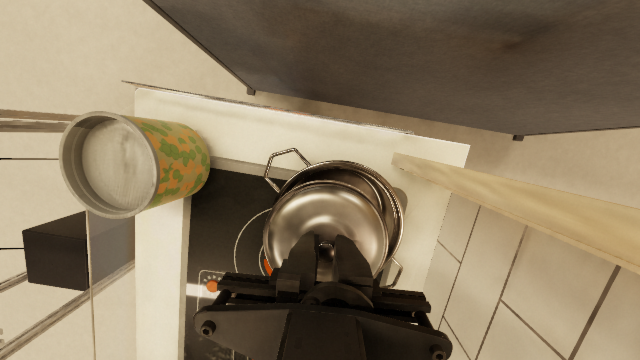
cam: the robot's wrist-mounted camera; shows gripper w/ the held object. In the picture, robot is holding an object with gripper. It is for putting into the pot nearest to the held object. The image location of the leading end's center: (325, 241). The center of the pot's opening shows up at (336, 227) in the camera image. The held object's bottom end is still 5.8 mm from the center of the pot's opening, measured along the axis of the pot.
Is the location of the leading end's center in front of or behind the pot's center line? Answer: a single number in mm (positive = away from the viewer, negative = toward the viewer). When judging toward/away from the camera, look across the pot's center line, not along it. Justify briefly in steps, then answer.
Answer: Leading end at (325, 241), pot at (336, 227)
Gap along the axis ≈ 5.8 mm
Pushed straight in, it lands at (325, 237)
Its miss has a component of 9.9 px away from the viewer
Scale that way ≈ 1.25 px/mm
Offset = 9.9 / 1.25 = 7.9 mm
Final answer: 7.9
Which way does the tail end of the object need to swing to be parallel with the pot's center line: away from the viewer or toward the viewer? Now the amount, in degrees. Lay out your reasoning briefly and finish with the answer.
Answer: If it were straight, the object would be seen about 27° from end-on
It's seen about 24° from end-on
Its tail end leans 27 - 24 = 3° toward the viewer, so its leading end points away from the viewer
Final answer: Away, 3°
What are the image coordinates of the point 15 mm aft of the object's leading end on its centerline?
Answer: (325, 251)
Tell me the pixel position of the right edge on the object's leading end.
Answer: (388, 238)
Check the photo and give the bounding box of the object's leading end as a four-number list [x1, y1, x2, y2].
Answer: [263, 179, 388, 298]
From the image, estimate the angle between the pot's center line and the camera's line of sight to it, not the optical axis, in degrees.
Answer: 24°
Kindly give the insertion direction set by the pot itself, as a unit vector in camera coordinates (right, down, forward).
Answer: [0.02, -0.20, 0.98]
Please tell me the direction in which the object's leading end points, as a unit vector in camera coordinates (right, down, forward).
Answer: [0.03, -0.14, 0.99]
